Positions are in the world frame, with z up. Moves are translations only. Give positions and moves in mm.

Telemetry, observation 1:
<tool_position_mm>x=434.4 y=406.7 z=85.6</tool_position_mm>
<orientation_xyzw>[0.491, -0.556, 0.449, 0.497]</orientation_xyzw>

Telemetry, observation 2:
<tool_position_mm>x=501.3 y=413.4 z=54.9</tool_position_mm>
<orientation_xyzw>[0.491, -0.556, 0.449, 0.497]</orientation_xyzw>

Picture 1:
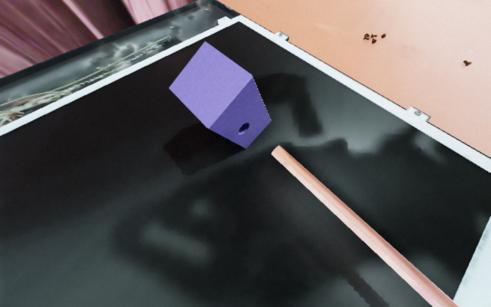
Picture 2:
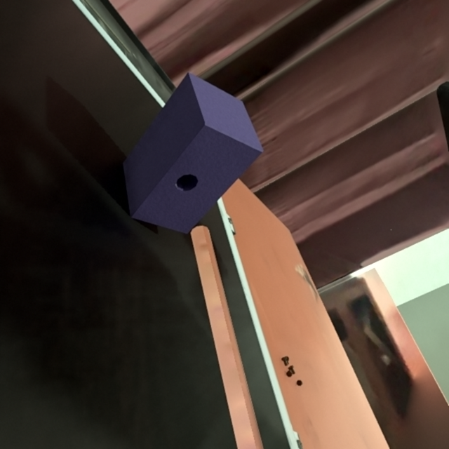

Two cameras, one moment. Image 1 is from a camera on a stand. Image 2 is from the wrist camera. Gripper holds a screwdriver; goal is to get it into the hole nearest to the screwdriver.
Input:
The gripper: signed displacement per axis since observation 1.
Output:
x=66.9 y=6.7 z=-30.7
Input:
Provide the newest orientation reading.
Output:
[0.491, -0.556, 0.449, 0.497]
